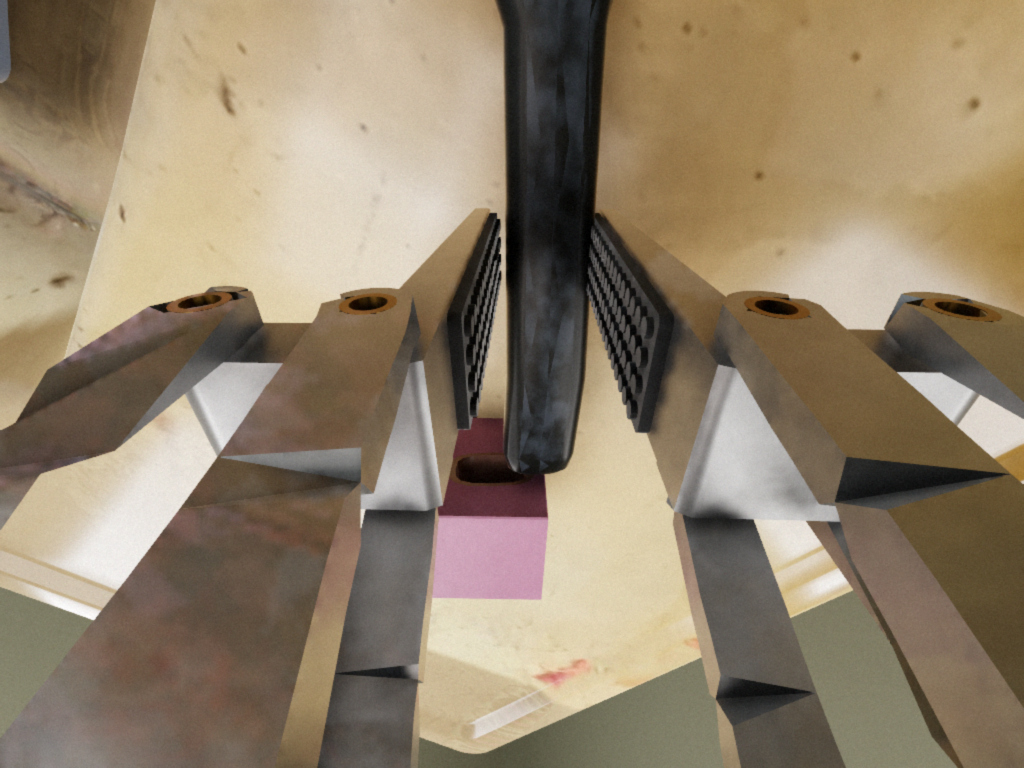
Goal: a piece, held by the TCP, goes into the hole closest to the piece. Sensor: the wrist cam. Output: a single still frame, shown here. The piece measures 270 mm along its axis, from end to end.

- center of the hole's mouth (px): (491,468)
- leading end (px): (537,467)
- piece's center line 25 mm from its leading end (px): (539,413)
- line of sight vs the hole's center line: 47°
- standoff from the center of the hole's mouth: 1.6 mm
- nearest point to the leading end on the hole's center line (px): (491,465)
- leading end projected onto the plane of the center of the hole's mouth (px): (536,470)
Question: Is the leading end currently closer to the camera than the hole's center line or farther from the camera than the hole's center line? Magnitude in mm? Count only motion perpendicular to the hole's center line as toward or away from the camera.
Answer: 0.5 mm closer
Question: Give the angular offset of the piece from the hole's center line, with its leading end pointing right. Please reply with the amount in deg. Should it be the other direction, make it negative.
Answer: 1
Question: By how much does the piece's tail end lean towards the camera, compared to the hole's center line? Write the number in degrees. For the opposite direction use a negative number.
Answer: -1
